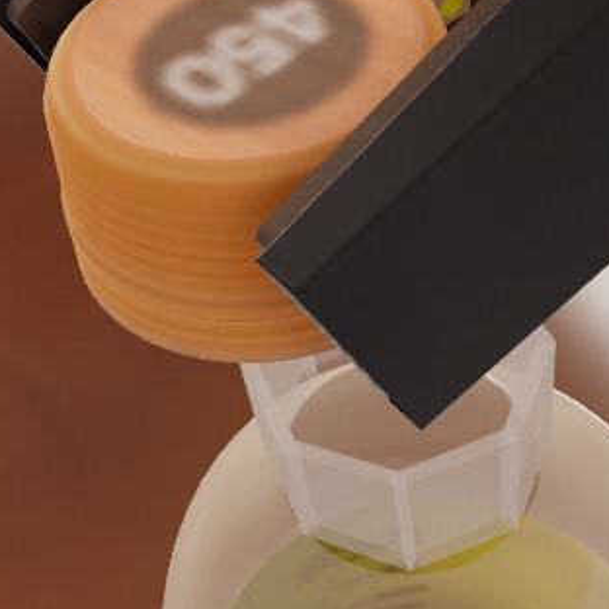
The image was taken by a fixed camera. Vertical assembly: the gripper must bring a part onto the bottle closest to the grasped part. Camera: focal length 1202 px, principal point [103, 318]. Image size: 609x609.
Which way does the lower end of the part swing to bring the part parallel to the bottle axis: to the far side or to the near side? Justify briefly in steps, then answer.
If it were straight, the part would be seen about 43° from end-on
It's seen about 45° from end-on
Its tail end leans 45 - 43 = 2° to the far side, so its lower end points to the near side
Final answer: Far side

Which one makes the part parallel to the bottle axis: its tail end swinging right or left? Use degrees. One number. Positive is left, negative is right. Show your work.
Lower end at [259, 222]
10 mm back along its center line: [249, 133]
If it were straight, that would be at [239, 138]
The difference has a component of 11.0 px right
At about 12.62 px/mm, that's 11.0 / 12.62 = 0.9 mm
Its tail end leans asin(0.9 / 10) = 5° that way, so its lower end points left
Final answer: +5

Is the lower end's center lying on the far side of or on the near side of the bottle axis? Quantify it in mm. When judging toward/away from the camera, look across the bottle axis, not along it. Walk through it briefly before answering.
Lower end at [259, 222], bottle at [392, 352]
Gap along the axis ≈ 10.4 mm
Pushed straight on, it lands at [276, 297]
Its miss has a component of 74.6 px to the far side
Scale that way ≈ 8.8 px/mm
Offset = 74.6 / 8.8 = 8.5 mm
Final answer: 8.5 mm to the far side
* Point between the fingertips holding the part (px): [193, 194]
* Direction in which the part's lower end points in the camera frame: [0.17, 0.65, 0.74]
